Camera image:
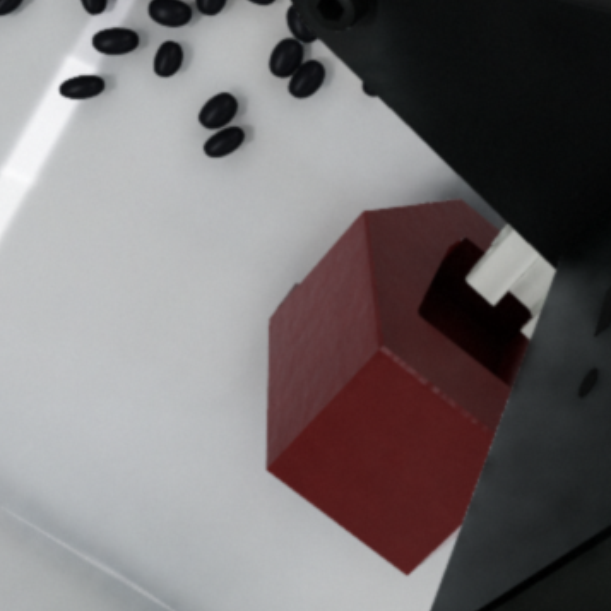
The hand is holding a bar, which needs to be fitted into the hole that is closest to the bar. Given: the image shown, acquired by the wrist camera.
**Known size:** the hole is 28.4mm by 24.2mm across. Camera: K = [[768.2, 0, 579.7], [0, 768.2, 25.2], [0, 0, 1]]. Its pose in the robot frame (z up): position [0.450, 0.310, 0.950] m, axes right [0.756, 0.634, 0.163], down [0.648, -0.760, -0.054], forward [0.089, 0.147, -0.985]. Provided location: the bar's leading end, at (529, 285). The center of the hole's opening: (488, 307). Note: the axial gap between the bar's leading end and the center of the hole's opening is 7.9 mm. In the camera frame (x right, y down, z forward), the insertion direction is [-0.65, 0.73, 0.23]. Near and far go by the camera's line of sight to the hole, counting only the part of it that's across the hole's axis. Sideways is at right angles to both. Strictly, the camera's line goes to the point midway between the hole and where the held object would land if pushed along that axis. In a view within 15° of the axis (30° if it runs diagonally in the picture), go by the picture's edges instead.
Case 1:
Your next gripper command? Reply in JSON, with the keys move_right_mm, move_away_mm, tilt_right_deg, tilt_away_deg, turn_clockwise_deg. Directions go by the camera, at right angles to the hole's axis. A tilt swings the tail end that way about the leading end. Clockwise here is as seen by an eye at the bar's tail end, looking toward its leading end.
{"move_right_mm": -2.5, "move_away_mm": -2.3, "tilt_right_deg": 1, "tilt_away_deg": 5, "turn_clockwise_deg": -8}
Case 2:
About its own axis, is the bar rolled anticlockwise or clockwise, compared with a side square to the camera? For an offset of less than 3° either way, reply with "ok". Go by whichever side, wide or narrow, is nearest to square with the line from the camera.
Anticlockwise
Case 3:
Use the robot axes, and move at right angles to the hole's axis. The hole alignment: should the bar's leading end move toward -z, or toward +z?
+z
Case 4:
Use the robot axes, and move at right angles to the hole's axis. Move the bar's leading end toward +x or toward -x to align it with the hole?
-x
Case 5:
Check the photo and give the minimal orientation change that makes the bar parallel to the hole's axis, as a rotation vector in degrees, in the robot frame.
[-5, 1, -2]
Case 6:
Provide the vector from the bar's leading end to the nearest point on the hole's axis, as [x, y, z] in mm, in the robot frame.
[-3.0, -0.6, 1.4]
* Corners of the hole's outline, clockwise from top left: (457, 229), (547, 303), (526, 400), (416, 313)
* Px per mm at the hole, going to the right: 5.5
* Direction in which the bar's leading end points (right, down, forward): [-0.61, 0.73, 0.31]
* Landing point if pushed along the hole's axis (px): (502, 312)
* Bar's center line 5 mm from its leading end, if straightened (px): (546, 268)
